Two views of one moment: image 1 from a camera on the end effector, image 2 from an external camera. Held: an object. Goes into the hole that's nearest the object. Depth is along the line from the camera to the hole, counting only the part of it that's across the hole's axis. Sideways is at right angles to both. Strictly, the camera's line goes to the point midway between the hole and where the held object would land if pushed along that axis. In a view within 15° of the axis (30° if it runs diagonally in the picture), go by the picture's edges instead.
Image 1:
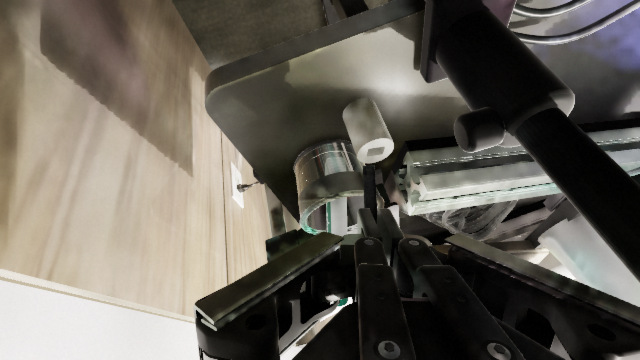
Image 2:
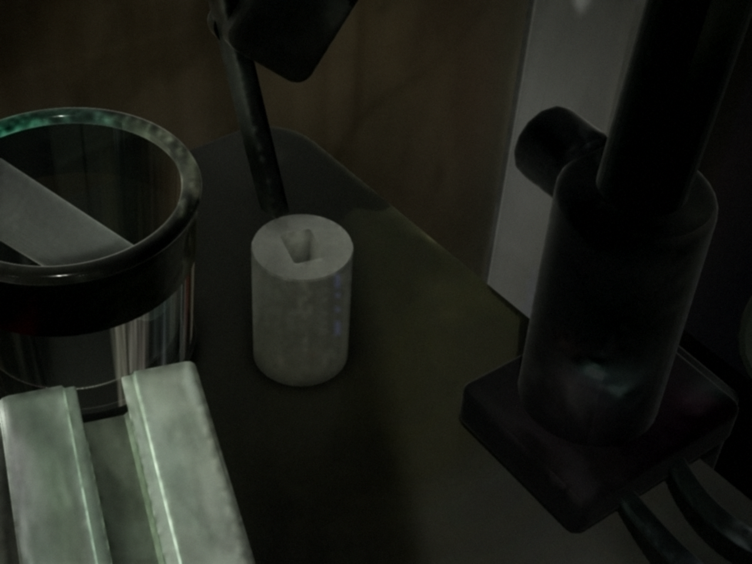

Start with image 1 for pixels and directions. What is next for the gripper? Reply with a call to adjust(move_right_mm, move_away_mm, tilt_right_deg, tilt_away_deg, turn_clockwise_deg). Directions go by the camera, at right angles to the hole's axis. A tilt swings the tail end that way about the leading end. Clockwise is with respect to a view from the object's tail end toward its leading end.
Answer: adjust(7.4, -2.2, 16, -2, 14)
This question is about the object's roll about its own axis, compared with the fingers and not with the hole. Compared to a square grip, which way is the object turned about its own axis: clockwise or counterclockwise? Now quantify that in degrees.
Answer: Counterclockwise, 12°
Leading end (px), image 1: (368, 166)
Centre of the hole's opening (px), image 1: (375, 151)
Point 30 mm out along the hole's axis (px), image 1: (391, 190)
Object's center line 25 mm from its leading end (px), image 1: (370, 203)
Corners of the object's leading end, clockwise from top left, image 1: (362, 165), (374, 164), (374, 167), (363, 168)
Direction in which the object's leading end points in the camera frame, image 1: [0.03, -0.90, 0.44]
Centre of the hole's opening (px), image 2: (302, 245)
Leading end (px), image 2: (275, 211)
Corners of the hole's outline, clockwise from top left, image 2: (279, 235), (309, 228), (325, 256), (294, 264)
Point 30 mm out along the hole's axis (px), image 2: (303, 144)
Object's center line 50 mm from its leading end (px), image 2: (227, 14)
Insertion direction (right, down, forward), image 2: [-0.05, 0.74, 0.67]
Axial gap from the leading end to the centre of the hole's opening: 7.2 mm
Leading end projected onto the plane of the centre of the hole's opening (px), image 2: (275, 234)
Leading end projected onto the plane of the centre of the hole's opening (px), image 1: (365, 157)
